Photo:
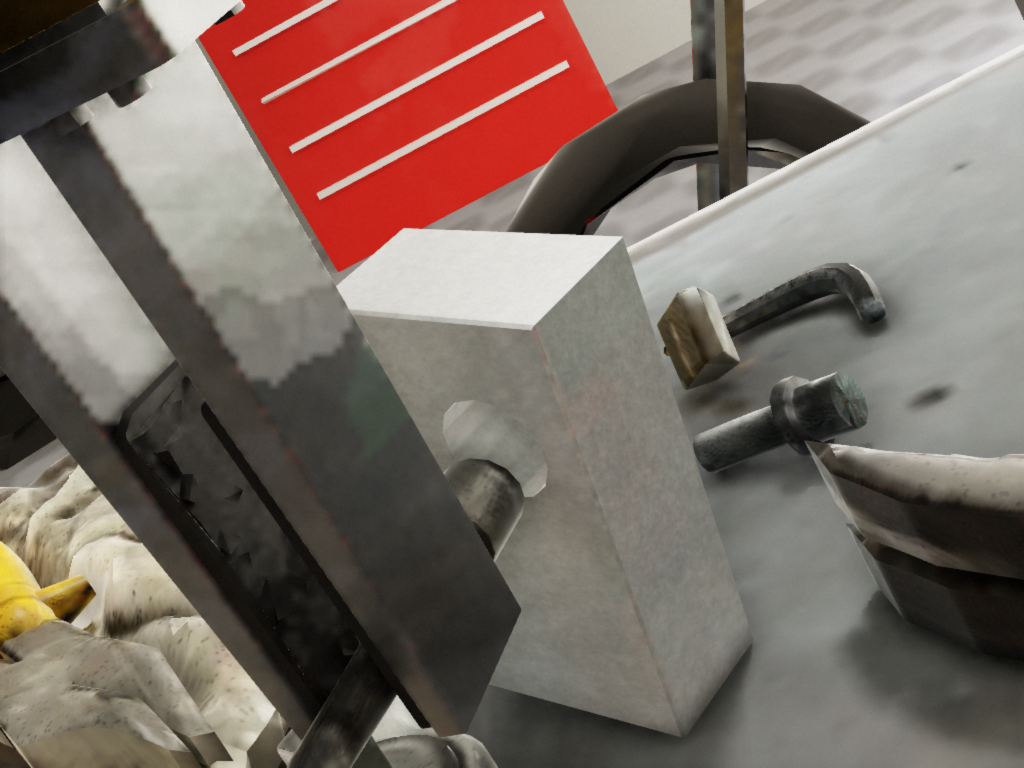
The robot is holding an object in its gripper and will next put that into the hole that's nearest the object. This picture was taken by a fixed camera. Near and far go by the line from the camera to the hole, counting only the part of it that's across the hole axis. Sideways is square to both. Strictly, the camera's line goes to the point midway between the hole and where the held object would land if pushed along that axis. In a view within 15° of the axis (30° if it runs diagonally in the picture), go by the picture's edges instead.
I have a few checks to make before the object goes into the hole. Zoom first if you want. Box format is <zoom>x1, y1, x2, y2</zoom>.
<zoom>400, 340, 640, 580</zoom>
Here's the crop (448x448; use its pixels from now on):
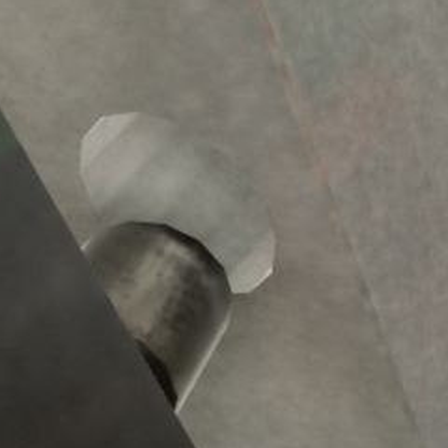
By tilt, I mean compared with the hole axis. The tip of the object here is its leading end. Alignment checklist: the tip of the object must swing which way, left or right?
right
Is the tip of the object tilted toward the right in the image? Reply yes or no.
no
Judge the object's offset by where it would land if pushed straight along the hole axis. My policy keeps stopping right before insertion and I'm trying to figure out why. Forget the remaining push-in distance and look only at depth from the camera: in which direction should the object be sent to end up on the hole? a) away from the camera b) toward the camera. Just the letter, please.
b
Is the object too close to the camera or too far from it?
Too far
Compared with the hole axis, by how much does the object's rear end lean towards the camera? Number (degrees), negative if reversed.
+17.7
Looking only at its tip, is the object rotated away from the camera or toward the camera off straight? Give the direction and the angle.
Away from the camera, 17.7°
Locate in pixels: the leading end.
[152, 287]
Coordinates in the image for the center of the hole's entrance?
[175, 204]
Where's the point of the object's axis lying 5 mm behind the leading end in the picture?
[131, 323]
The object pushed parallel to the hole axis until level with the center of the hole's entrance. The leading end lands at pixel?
[189, 248]
